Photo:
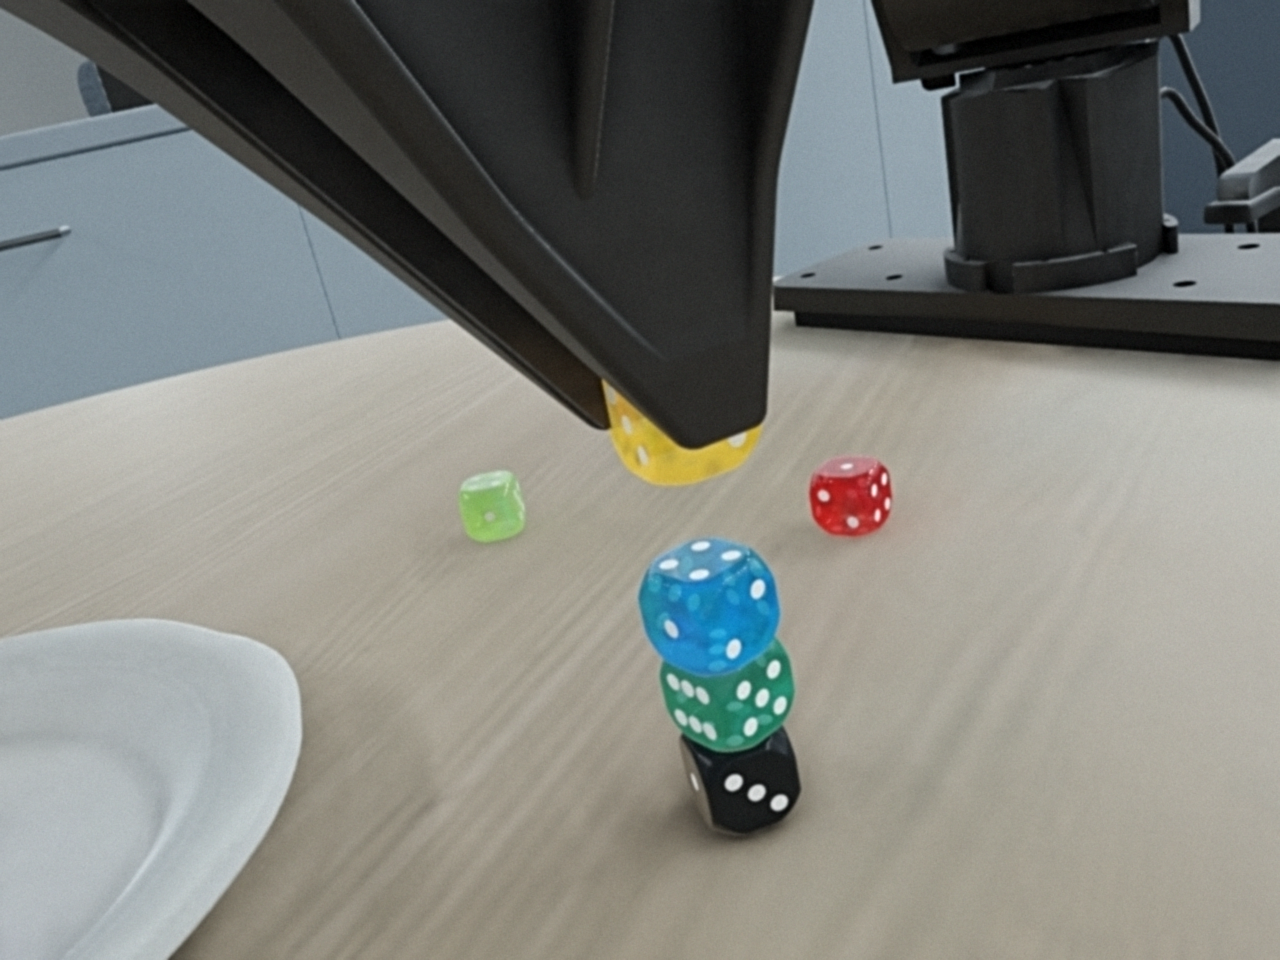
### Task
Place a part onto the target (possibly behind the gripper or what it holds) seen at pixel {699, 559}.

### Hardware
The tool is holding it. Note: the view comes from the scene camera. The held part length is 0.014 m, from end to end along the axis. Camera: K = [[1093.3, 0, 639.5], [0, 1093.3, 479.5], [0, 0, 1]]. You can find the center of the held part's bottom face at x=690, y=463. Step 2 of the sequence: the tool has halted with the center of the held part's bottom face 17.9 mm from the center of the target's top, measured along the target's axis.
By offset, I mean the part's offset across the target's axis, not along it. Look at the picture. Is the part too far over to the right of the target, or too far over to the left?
right
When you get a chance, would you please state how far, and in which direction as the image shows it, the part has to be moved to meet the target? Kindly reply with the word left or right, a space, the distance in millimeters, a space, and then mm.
left 1.2 mm
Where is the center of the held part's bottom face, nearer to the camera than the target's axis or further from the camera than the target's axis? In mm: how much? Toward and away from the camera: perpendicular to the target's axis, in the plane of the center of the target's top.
nearer, 11.0 mm
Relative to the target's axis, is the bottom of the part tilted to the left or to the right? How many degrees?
left, 0.9 deg
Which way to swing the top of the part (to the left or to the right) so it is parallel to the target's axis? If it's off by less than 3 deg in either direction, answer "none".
none
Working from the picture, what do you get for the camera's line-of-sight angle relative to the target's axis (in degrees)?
64.3 deg
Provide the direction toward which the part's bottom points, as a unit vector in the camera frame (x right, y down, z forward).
[0.18, 0.91, 0.36]
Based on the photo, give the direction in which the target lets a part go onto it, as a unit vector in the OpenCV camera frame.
[0.20, 0.91, 0.36]
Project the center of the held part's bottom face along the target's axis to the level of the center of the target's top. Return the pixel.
x=716, y=595
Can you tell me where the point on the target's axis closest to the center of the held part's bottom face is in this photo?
x=674, y=435
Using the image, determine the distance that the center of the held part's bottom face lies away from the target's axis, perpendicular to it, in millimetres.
11.1 mm
